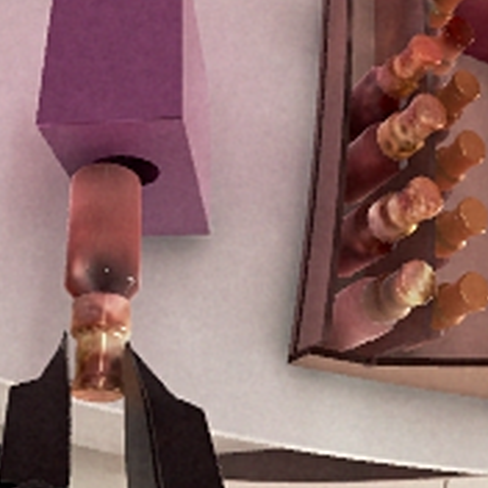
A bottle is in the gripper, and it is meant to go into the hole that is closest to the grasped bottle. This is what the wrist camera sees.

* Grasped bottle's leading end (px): x=106, y=179
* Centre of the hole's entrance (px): x=123, y=172
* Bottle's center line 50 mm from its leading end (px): x=99, y=360
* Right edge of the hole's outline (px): x=160, y=174
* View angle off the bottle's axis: 58°
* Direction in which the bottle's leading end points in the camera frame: [0.04, -0.82, 0.57]
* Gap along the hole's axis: 4 mm
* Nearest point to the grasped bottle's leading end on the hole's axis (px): x=123, y=184
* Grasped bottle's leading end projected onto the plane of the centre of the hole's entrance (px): x=106, y=167
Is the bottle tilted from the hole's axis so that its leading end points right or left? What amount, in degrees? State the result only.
Left, 2°
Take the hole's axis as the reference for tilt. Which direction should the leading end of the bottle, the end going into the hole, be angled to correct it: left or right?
right
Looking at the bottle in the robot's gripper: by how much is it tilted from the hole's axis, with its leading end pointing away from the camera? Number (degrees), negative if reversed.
8
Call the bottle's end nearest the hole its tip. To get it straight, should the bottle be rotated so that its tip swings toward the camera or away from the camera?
Toward the camera
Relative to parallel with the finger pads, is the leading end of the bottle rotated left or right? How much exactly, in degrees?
Left, 3°
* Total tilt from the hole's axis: 8°
